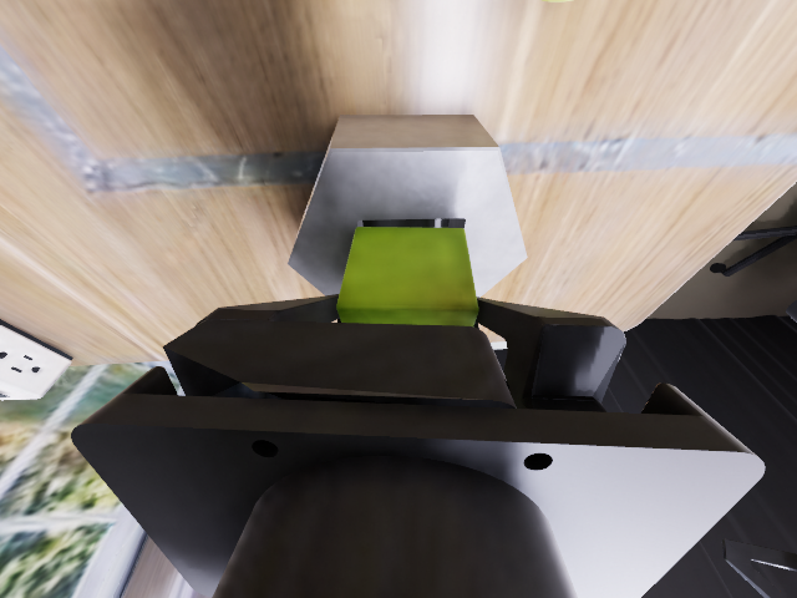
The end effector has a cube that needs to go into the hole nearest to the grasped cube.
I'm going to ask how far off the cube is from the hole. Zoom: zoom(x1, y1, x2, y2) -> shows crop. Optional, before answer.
zoom(300, 160, 500, 360)
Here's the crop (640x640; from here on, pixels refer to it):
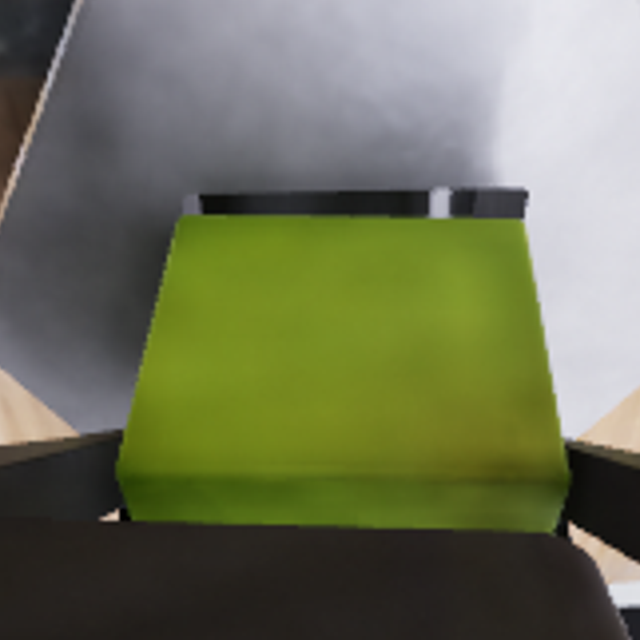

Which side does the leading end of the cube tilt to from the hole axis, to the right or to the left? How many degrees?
6.1° right

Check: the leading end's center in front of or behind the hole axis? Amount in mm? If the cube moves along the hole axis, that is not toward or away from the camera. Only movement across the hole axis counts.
0.3 mm behind

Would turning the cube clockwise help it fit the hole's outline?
Yes.

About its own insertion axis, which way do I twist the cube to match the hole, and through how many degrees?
Clockwise, through 1.9 degrees.

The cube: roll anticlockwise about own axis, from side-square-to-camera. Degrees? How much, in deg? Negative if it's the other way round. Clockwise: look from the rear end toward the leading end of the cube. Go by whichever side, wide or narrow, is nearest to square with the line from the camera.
0.9
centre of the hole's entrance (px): (350, 325)
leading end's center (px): (348, 339)
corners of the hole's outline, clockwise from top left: (180, 194), (531, 187), (477, 423), (209, 432)
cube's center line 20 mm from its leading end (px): (345, 420)
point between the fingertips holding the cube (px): (343, 465)
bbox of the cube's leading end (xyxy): [176, 210, 527, 440]
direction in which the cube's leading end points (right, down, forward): [0.05, -0.77, 0.63]
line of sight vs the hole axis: 41.2°
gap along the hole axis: 3.7 mm
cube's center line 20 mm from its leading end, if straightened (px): (357, 417)
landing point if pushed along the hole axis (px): (347, 326)
